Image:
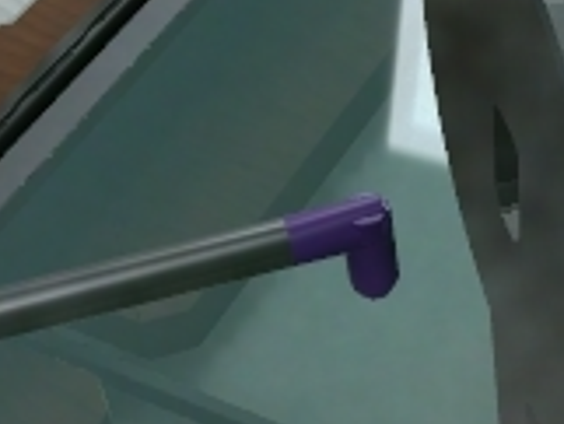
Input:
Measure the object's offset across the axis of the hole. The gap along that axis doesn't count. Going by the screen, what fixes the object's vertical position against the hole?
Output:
Bring it higher
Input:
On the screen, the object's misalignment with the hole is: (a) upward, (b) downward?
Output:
(b) downward
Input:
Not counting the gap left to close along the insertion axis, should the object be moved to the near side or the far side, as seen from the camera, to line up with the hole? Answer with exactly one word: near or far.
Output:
near
